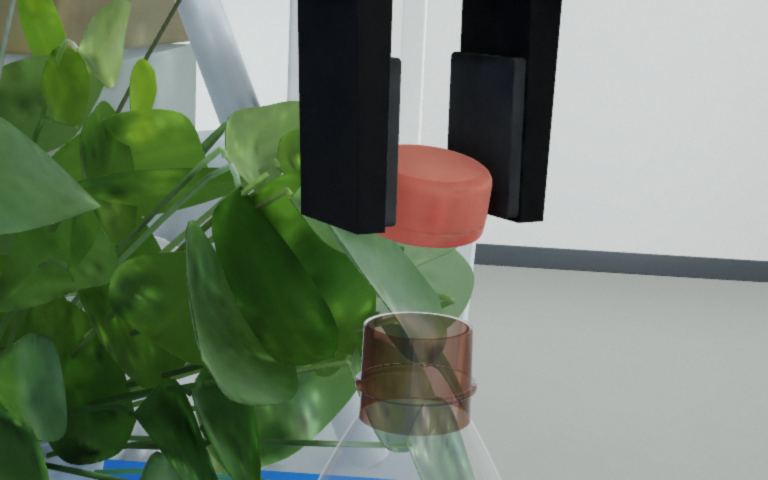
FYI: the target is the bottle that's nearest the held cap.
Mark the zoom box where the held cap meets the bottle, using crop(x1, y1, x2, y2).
crop(220, 60, 540, 380)
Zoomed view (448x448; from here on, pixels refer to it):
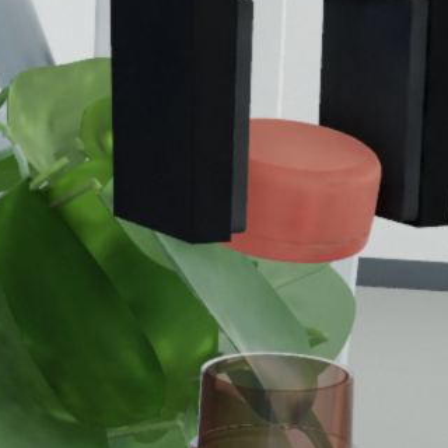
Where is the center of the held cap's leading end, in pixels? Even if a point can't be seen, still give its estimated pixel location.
[279, 229]
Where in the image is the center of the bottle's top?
[277, 371]
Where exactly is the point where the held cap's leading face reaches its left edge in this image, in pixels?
[190, 216]
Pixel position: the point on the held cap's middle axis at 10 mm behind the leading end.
[288, 172]
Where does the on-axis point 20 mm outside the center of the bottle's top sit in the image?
[283, 252]
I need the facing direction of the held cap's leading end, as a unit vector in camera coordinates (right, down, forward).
[-0.13, 0.92, 0.37]
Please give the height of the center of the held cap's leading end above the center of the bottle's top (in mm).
23.0 mm
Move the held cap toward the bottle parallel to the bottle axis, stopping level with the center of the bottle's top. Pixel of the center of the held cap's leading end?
[272, 363]
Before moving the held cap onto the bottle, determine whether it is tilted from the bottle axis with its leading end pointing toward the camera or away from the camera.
Away
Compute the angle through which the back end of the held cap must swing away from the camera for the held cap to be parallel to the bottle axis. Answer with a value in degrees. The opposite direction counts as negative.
10
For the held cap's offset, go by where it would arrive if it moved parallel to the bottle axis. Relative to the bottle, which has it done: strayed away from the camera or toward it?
away
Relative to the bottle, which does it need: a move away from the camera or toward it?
toward
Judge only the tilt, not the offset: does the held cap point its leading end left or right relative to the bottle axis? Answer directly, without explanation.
Left
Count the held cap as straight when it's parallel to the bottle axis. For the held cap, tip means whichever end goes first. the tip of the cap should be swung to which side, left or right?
right
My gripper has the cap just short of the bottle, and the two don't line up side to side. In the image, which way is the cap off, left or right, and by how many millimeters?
Left, 0.9 mm
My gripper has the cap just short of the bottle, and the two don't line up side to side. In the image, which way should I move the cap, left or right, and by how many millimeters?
Right, 0.9 mm
